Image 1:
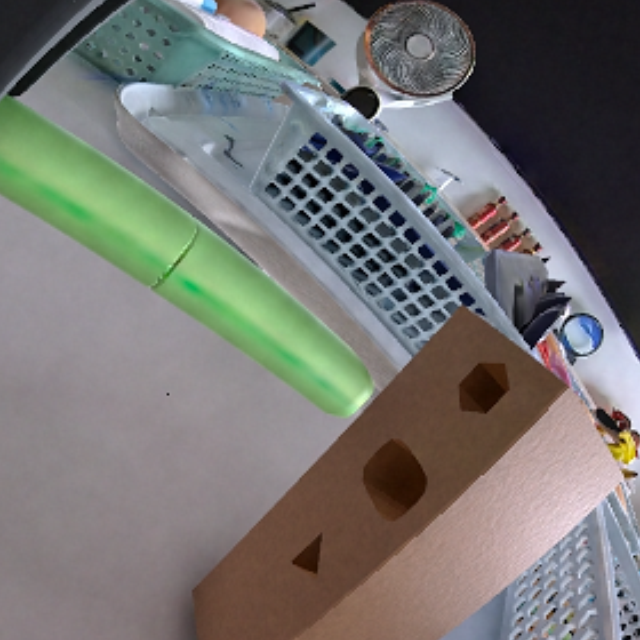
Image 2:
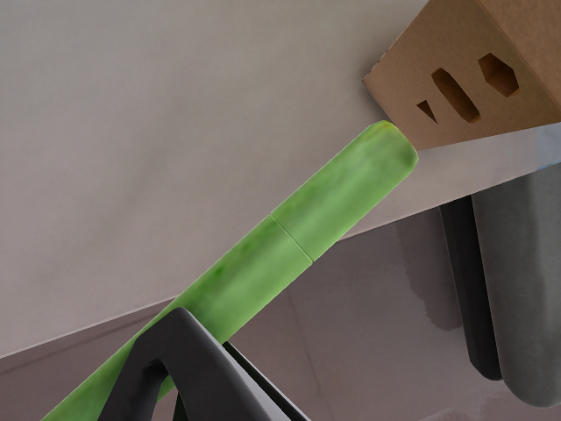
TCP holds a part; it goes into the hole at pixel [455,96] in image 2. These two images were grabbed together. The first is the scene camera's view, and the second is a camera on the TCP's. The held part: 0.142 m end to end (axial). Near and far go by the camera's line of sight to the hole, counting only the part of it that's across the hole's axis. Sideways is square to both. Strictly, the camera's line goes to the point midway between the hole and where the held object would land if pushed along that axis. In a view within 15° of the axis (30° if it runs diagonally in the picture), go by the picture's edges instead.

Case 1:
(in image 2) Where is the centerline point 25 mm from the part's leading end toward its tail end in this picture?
(328, 204)

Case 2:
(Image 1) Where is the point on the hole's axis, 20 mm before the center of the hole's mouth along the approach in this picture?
(320, 430)

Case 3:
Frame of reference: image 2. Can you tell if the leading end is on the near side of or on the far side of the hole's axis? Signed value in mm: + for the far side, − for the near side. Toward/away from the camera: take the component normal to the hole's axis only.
-8.7

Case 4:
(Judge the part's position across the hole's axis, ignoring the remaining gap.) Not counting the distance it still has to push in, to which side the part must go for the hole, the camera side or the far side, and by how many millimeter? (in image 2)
To the far side, 8.7 mm.

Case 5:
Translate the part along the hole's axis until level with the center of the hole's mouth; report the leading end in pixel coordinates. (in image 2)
(465, 86)

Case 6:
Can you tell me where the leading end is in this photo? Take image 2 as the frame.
(401, 138)

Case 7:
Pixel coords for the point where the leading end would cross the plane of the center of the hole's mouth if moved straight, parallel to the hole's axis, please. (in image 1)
(421, 443)

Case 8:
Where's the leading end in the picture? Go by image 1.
(350, 388)

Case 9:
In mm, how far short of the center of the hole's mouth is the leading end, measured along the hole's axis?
20.5 mm

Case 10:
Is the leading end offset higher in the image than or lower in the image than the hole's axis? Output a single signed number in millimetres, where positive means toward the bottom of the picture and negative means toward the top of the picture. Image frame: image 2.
-0.4

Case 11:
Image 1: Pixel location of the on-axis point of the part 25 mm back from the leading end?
(239, 300)

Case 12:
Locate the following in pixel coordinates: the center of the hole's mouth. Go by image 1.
(392, 478)

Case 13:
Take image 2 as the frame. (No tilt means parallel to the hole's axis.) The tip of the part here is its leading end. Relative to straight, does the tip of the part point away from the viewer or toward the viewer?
away

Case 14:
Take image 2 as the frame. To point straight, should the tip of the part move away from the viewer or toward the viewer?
toward

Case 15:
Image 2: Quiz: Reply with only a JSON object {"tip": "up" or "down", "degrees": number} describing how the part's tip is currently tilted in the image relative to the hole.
{"tip": "up", "degrees": 3}
